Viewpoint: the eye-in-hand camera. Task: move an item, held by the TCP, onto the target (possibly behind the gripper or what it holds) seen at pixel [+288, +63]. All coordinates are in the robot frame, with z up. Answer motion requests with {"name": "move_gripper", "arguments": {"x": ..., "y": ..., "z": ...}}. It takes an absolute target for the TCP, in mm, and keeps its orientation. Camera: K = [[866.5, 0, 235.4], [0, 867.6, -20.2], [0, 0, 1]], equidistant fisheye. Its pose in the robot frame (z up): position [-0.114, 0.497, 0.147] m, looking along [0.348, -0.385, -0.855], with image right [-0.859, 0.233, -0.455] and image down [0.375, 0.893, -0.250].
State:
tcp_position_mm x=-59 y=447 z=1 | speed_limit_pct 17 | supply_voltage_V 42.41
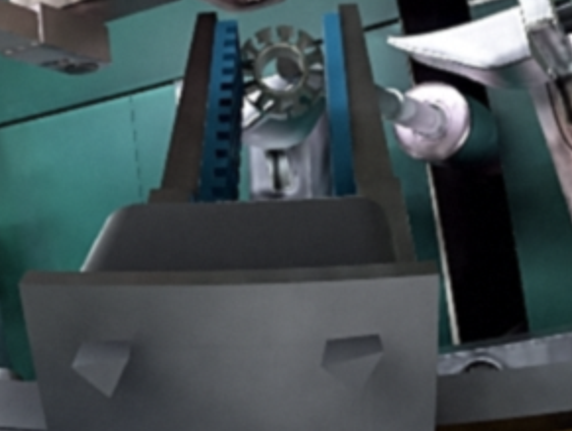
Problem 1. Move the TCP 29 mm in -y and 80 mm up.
{"name": "move_gripper", "arguments": {"x": -59, "y": 418, "z": 81}}

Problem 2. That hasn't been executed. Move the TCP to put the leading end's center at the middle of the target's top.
{"name": "move_gripper", "arguments": {"x": -59, "y": 443, "z": -4}}
